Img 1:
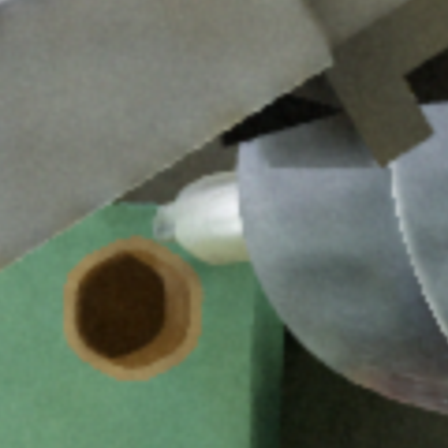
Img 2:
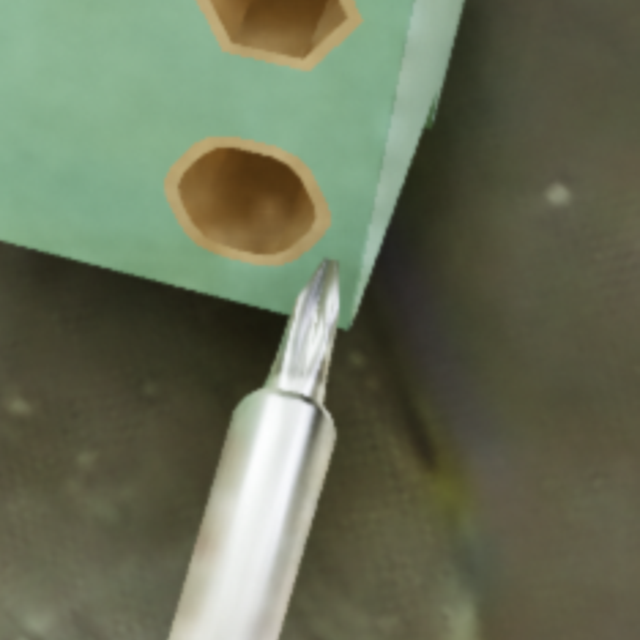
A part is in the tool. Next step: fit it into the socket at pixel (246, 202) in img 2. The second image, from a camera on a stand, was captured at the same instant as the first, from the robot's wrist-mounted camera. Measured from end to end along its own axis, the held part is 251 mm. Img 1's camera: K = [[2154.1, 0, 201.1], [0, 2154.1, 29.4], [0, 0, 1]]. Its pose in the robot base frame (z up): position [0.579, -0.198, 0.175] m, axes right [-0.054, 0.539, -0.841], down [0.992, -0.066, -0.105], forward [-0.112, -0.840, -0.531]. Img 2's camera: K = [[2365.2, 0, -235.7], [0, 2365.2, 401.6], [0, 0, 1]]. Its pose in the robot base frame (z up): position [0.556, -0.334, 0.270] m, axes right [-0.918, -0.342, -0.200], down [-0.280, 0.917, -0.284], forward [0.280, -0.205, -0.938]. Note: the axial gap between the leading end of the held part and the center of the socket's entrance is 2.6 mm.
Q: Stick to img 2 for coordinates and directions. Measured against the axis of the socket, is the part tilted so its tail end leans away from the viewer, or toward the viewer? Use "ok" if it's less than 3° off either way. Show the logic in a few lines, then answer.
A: If it were straight, the part would be seen about 45° from end-on
It's seen about 58° from end-on
Its tail end leans 58 - 45 = 13° away from the viewer, so its leading end points toward the viewer
Answer: Away
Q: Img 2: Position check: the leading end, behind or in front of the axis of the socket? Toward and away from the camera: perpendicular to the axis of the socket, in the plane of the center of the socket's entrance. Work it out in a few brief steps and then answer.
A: Leading end at (331, 259), socket at (246, 202)
Gap along the axis ≈ 2.6 mm
Pushed straight in, it lands at (338, 242)
Its miss has a component of 5.6 px away from the viewer
Scale that way ≈ 7.21 px/mm
Offset = 5.6 / 7.21 = 0.8 mm
Answer: Behind
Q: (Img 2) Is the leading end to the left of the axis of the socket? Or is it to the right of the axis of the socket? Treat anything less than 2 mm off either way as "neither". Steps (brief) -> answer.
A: Leading end at (331, 259), socket at (246, 202)
Gap along the axis ≈ 2.6 mm
Pushed straight in, it lands at (338, 242)
Its miss has a component of 100.2 px to the right
Scale that way ≈ 10.15 px/mm
Offset = 100.2 / 10.15 = 9.9 mm
Answer: Right
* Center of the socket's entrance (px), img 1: (133, 308)
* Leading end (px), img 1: (157, 227)
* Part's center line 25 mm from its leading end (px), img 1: (233, 215)
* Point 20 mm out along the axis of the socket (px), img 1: (149, 313)
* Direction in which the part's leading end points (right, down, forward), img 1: [-0.35, 0.14, 0.93]
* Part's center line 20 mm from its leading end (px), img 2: (283, 430)
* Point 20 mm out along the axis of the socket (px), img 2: (188, 338)
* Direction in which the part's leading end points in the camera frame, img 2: [0.33, -0.85, 0.42]
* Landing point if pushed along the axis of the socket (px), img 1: (155, 227)
